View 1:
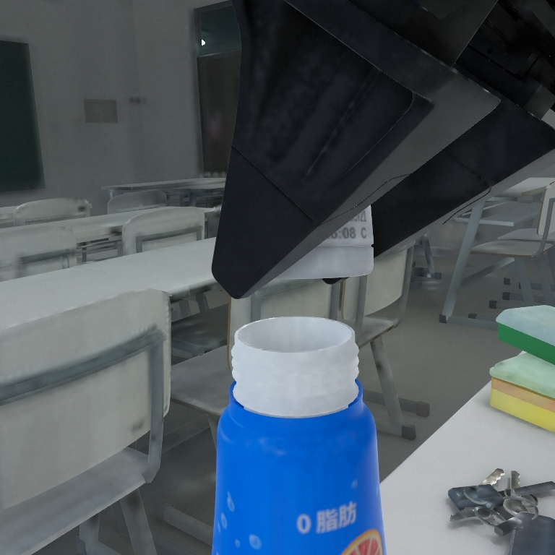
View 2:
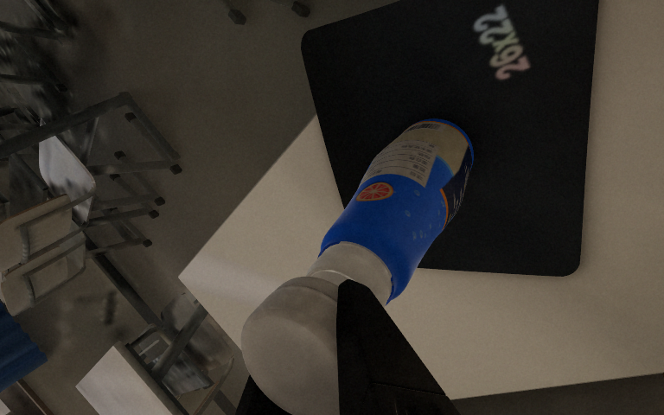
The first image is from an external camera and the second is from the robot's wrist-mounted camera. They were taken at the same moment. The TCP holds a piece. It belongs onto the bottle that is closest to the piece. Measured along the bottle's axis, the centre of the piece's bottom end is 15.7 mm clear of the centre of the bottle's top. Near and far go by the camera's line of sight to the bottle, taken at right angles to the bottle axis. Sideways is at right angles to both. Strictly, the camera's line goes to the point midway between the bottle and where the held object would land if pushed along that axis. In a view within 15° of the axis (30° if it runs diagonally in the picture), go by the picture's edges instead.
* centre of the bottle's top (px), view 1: (294, 333)
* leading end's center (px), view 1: (296, 274)
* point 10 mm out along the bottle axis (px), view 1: (293, 297)
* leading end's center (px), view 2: (321, 327)
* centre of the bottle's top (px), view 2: (337, 301)
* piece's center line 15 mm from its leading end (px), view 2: (299, 356)
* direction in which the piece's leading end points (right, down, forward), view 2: [0.42, -0.28, 0.86]
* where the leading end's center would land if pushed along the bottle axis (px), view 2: (340, 298)
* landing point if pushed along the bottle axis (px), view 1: (297, 330)
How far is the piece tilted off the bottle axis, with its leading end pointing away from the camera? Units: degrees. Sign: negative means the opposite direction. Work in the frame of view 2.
9
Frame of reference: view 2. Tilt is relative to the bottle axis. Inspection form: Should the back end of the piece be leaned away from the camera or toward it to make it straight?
The back end should be leaned 9° away from the camera.
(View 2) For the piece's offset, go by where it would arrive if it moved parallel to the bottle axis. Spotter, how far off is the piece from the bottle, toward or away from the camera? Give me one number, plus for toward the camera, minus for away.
+3 mm
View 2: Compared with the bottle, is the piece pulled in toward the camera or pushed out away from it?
Pulled in
